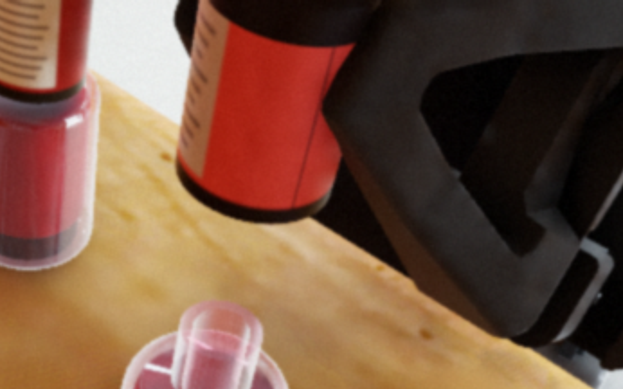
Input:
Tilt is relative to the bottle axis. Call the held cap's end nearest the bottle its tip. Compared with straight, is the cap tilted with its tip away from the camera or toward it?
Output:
It's tilted with its tip toward the camera.
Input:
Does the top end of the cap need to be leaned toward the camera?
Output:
Yes
